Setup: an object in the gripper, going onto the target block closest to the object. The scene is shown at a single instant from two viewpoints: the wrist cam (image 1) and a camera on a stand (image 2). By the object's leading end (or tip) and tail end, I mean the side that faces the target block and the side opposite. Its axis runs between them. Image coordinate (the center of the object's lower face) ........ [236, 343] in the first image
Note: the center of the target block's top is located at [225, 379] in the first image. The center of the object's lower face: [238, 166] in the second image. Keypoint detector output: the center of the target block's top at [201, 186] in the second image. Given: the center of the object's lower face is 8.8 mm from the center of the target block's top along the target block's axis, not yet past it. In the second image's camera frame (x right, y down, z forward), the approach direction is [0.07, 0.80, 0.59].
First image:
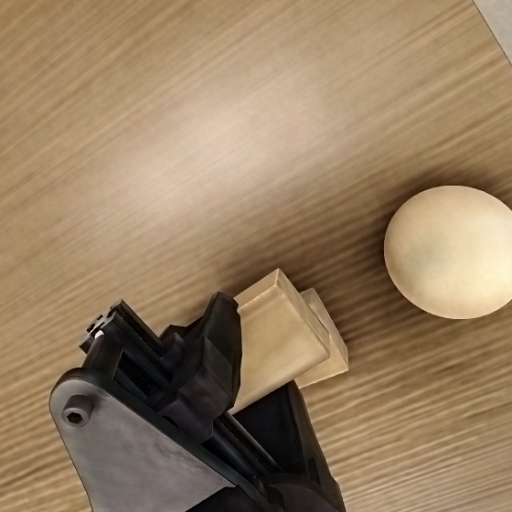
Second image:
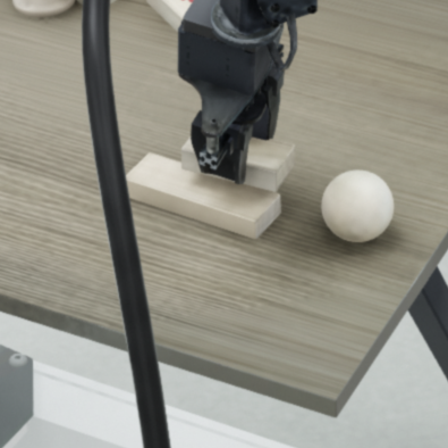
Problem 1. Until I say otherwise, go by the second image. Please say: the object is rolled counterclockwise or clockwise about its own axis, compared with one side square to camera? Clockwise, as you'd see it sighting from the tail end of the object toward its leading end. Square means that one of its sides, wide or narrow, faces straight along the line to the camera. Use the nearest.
Clockwise

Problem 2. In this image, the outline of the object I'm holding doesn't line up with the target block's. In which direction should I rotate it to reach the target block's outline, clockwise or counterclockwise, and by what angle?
Clockwise, 8°.

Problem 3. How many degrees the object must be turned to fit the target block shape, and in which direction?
8° clockwise

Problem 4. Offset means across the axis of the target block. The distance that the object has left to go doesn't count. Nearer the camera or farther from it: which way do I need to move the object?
Nearer the camera.

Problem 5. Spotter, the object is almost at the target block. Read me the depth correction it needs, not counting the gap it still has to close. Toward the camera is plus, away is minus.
+5 mm

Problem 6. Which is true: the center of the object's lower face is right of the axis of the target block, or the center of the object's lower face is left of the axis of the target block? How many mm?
Right, 22 mm

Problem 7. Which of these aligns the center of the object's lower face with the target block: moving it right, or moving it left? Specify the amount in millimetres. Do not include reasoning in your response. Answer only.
Left, 22 mm

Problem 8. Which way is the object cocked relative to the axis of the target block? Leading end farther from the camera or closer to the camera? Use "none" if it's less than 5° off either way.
none

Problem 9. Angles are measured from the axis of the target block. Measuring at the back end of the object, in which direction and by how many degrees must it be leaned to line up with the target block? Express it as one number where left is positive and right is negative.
+2°

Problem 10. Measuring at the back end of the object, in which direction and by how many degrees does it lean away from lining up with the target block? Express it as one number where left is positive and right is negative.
-2°
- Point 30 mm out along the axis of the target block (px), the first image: [207, 437]
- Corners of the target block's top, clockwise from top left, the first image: [113, 386], [312, 302], [351, 370], [151, 444]
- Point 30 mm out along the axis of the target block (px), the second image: [198, 144]
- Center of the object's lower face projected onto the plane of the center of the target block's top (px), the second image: [238, 178]
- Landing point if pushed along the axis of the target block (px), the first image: [240, 330]
